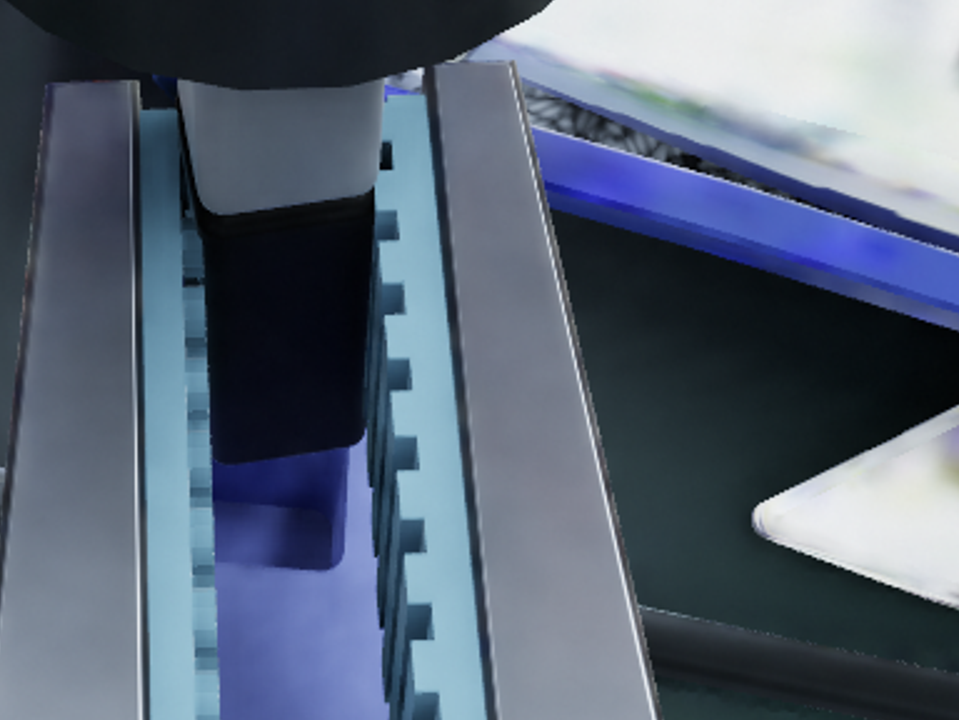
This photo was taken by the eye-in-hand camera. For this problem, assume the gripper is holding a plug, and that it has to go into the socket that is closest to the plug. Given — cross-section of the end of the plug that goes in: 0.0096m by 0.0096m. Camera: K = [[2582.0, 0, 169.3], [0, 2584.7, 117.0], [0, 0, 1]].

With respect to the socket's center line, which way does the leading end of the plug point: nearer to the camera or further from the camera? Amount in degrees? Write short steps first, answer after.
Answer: If it were straight, the plug would be seen about 31° from end-on
It's seen about 27° from end-on
Its tail end leans 31 - 27 = 4° nearer to the camera, so its leading end points further from the camera
Final answer: 4° further
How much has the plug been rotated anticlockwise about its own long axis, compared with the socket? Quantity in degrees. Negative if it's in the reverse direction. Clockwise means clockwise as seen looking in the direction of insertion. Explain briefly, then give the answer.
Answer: Across its leading end, its midline runs from (197, 403) to (355, 380)
Matched to the socket, that would run from (196, 387) to (356, 396)
So it's rolled about 13° anticlockwise
Final answer: +13
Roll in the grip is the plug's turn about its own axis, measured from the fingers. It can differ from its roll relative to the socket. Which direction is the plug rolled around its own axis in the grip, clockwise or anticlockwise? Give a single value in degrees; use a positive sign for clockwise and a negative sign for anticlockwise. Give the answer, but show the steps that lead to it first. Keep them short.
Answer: Across its leading end, its midline runs from (197, 403) to (355, 380)
Square in the fingers, that would run from (196, 394) to (356, 389)
So it's rolled about 7° anticlockwise
Final answer: -7
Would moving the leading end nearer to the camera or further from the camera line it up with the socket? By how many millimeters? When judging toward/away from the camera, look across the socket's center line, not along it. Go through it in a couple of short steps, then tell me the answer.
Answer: Leading end at (276, 392), socket at (261, 488)
Gap along the axis ≈ 17.4 mm
Pushed straight in, it lands at (256, 528)
Its miss has a component of 40.6 px nearer to the camera
Scale that way ≈ 13.51 px/mm
Offset = 40.6 / 13.51 = 3.0 mm
Final answer: 3.0 mm further
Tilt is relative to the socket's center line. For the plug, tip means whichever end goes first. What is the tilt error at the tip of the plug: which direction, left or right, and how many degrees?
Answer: Right, 4°
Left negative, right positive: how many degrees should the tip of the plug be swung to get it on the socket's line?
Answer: -4°
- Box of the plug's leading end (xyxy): [185, 311, 370, 476]
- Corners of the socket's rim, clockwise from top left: (183, 406), (350, 422), (343, 573), (169, 557)
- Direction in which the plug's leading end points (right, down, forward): [0.03, 0.55, 0.83]
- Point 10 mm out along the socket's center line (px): (272, 411)
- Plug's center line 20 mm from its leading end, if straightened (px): (303, 200)
